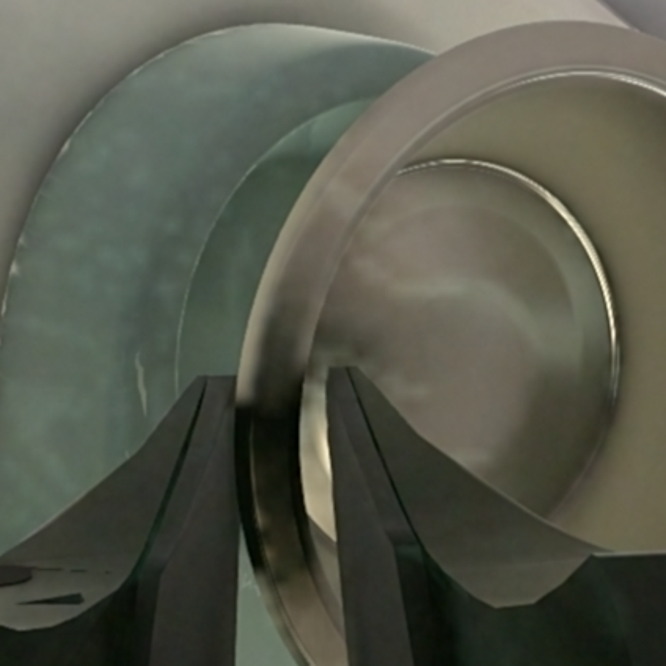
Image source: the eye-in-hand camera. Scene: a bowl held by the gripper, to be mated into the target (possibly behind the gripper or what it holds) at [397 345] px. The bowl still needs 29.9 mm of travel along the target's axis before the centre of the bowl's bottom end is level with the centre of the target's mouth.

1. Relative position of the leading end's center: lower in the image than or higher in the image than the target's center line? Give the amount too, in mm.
2.2 mm lower
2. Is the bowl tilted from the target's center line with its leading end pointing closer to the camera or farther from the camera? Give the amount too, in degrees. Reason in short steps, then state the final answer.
If it were straight, the bowl would be seen about 47° from end-on
It's seen about 35° from end-on
Its back end leans 47 - 35 = 12° closer to the camera, so its leading end points farther from the camera
=> 12 deg farther
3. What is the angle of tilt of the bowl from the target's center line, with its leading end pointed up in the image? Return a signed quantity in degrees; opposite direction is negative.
-2
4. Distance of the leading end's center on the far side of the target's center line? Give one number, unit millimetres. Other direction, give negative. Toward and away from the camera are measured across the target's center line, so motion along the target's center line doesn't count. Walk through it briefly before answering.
Leading end at (453, 372), target at (397, 345)
Gap along the axis ≈ 29.9 mm
Pushed straight in, it lands at (367, 345)
Its miss has a component of 28.0 px closer to the camera
Scale that way ≈ 2.96 px/mm
Offset = 28.0 / 2.96 = 9.5 mm
=> -9.5
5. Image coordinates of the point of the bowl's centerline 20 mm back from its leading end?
(511, 387)
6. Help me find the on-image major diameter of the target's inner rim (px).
501
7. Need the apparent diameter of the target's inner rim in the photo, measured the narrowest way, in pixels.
367
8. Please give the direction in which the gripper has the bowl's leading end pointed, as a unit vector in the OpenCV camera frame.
[-0.43, -0.07, 0.90]
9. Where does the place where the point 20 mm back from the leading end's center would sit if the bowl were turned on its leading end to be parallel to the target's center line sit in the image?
(524, 394)
